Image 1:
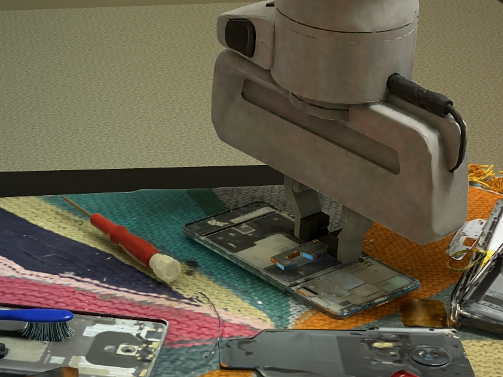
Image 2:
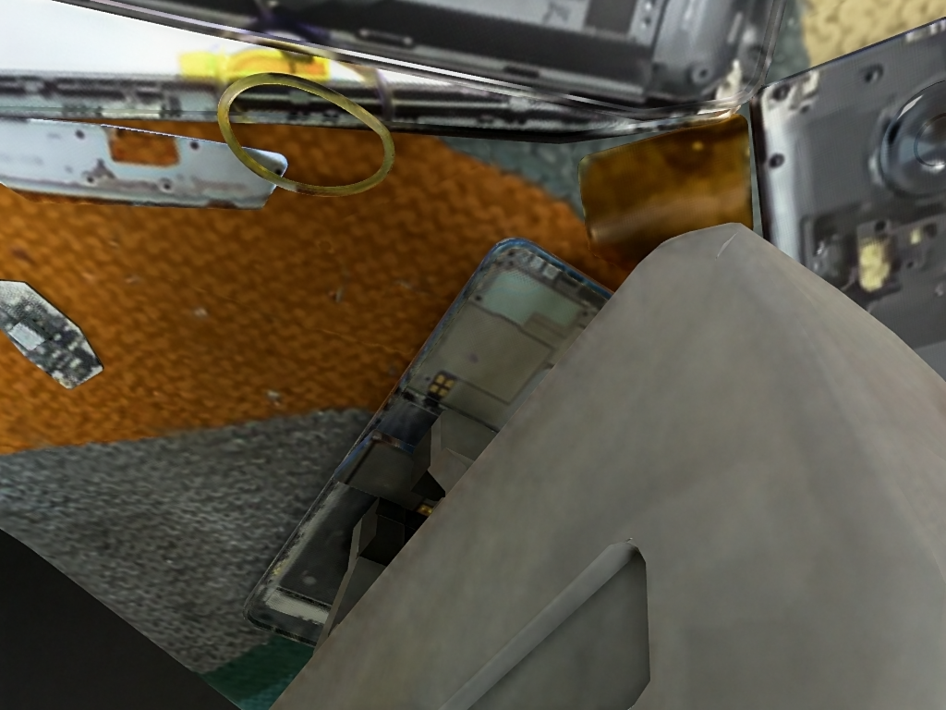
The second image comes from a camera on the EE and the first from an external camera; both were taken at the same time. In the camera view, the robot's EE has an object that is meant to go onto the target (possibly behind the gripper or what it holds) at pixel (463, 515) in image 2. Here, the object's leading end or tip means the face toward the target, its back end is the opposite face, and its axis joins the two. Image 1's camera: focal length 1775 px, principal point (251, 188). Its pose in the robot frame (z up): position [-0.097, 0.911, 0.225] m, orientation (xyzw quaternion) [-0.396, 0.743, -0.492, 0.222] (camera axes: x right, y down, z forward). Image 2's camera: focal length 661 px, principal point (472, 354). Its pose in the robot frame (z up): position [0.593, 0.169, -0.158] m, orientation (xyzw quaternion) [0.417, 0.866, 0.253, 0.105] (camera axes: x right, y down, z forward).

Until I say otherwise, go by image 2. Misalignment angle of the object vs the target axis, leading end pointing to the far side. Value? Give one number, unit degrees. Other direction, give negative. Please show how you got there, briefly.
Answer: Leading end at (460, 497)
10 mm back along its center line: (461, 525)
If it were straight, that would be at (460, 524)
The difference has a component of 0.4 px to the far side
At about 2.77 px/mm, that's 0.4 / 2.77 = 0.1 mm
Its back end leans asin(0.1 / 10) = 1° that way, so its leading end points to the near side
Final answer: -1

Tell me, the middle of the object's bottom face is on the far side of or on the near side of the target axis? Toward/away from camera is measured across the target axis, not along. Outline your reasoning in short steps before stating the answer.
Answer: Image 2: leading end at (460, 497), target at (463, 515)
Image 1: leading end at (314, 251), target at (298, 253)
Let g be the gap along the axis, d the offset away from image 2's camera, and s the offset to the right in image 2
s ≈ -0.8 mm
In image 2 it looks -4.8 mm out along the axis: 0.71 g + 0.7 d = -4.8
In image 1 it looks 10.2 mm across the axis (right is positive): -0.98 d - 0.19 s = 10.2
Solving: g = 3.3 mm, d = -10.3 mm
Final answer: near side

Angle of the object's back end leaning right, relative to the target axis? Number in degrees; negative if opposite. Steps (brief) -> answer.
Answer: Leading end at (460, 497)
10 mm back along its center line: (461, 525)
If it were straight, that would be at (460, 524)
The difference has a component of 0.9 px right
At about 3.87 px/mm, that's 0.9 / 3.87 = 0.2 mm
Its back end leans asin(0.2 / 10) = 1° that way, so its leading end points left
Final answer: +1
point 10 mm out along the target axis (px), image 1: (299, 240)
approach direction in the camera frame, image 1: [-0.06, 0.91, 0.42]
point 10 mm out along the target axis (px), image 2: (463, 542)
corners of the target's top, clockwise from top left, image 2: (508, 229), (756, 385), (435, 691), (229, 619)
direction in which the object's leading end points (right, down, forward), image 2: [-0.05, -0.54, 0.84]
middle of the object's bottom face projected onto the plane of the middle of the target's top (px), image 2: (459, 488)
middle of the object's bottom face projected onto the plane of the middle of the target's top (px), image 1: (314, 256)
